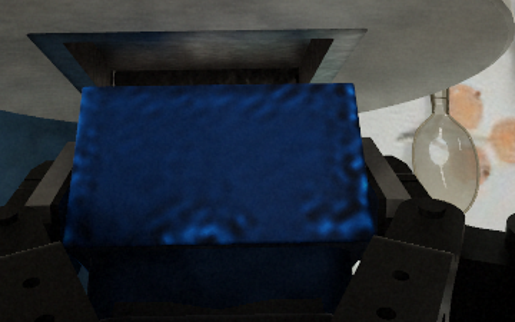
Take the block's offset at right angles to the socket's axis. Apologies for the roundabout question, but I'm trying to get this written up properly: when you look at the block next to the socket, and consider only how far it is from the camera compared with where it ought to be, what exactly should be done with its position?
Move it farther from the camera
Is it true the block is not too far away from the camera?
Yes
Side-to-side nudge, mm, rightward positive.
-4.7 mm
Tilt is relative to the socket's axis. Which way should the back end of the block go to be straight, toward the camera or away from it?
Away from the camera, by 14°.
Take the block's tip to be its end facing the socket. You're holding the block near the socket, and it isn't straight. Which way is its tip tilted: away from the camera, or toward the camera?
away
